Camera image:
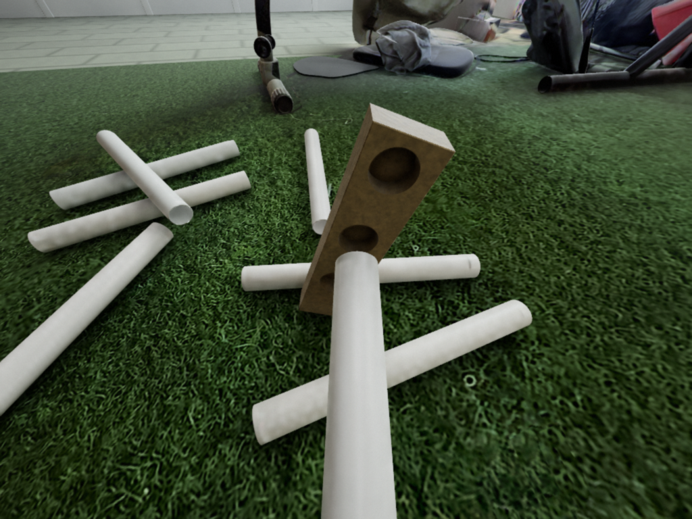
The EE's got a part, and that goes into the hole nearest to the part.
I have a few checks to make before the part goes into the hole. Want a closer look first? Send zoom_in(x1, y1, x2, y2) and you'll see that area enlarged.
zoom_in(210, 180, 500, 470)
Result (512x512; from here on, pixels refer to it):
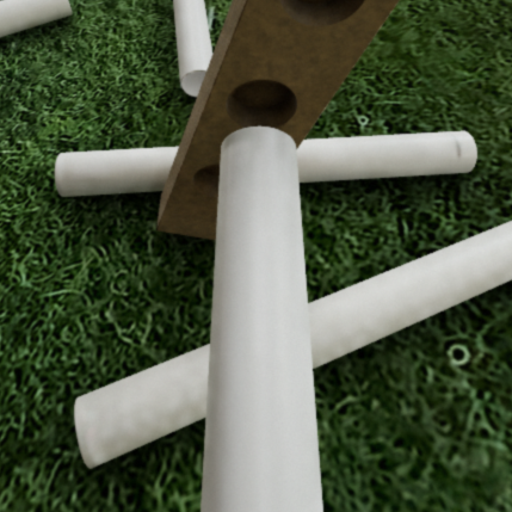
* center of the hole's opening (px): [261, 106]
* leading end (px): [258, 149]
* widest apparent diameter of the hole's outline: 71 px
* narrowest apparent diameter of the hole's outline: 50 px
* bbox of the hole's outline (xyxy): [226, 79, 297, 130]
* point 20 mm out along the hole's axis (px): [262, 141]
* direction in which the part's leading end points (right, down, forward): [0.02, -0.79, 0.61]
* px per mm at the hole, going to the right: 2.3
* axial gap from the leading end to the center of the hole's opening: 23.8 mm
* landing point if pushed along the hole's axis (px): [257, 106]

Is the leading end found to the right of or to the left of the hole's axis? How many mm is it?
1.9 mm left

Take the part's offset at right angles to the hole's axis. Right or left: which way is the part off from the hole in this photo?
It's off to the left.

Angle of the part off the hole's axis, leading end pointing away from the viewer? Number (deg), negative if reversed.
-3

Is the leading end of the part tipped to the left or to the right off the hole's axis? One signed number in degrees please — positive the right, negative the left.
1

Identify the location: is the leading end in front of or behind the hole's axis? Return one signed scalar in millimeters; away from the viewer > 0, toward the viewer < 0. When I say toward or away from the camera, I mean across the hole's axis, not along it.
0.1

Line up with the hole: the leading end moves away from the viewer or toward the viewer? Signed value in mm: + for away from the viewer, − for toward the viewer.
-0.1
